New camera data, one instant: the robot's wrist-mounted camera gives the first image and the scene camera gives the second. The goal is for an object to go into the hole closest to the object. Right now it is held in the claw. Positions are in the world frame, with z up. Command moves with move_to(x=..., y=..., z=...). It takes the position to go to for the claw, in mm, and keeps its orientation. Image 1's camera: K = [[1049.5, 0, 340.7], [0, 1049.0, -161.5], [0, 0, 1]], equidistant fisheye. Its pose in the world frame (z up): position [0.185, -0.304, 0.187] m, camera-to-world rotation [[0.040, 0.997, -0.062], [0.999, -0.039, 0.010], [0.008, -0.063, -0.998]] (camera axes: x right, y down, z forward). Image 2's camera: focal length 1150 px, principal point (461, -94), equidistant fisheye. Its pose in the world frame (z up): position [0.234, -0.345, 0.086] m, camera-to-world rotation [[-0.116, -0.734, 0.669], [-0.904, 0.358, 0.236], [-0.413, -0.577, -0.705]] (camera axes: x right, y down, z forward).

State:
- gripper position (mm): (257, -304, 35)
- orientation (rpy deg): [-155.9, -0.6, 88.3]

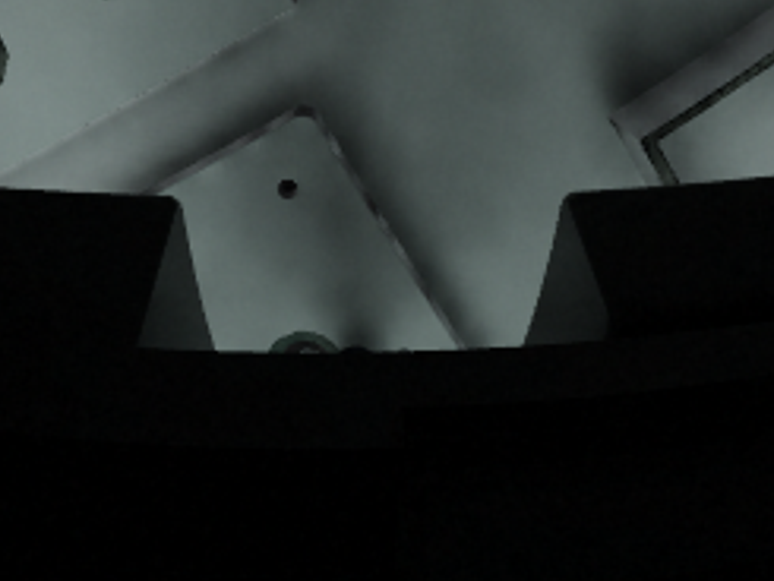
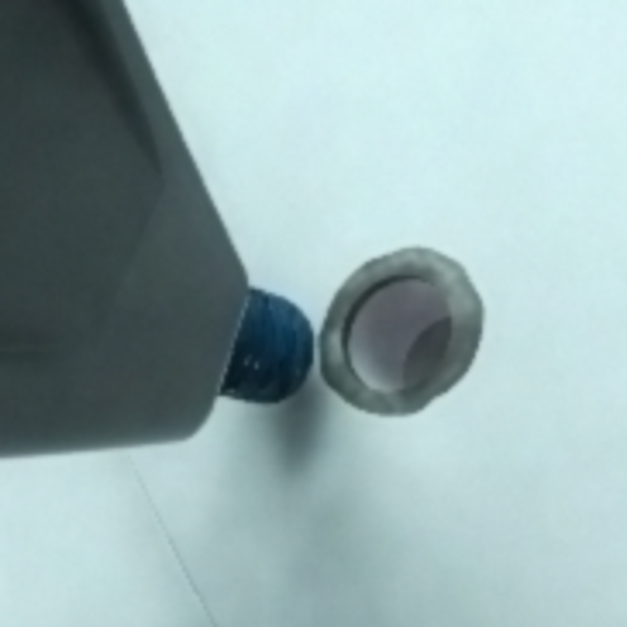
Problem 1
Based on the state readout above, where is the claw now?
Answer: (257, -304, 35)

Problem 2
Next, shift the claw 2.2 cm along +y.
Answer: move_to(x=257, y=-282, z=35)
